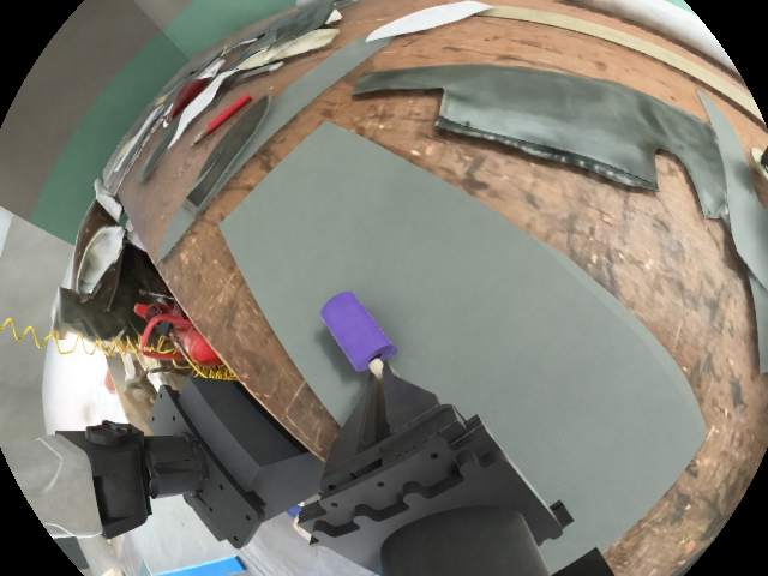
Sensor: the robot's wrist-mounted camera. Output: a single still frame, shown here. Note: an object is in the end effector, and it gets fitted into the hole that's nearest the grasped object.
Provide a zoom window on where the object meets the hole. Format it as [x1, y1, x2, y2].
[290, 270, 410, 390]
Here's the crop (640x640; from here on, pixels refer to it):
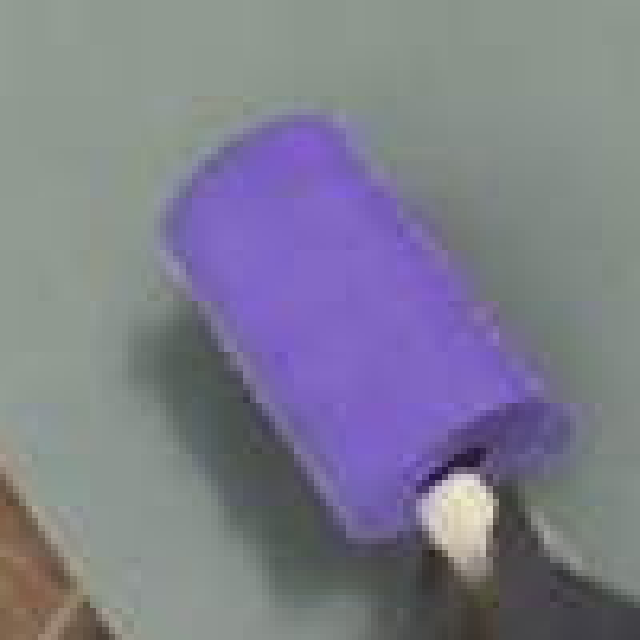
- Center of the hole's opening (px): [451, 472]
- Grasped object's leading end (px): [441, 485]
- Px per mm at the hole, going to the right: 8.8
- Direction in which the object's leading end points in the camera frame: [-0.56, -0.71, 0.43]
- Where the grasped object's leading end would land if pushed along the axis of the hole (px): [438, 481]
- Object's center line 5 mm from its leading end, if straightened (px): [466, 520]
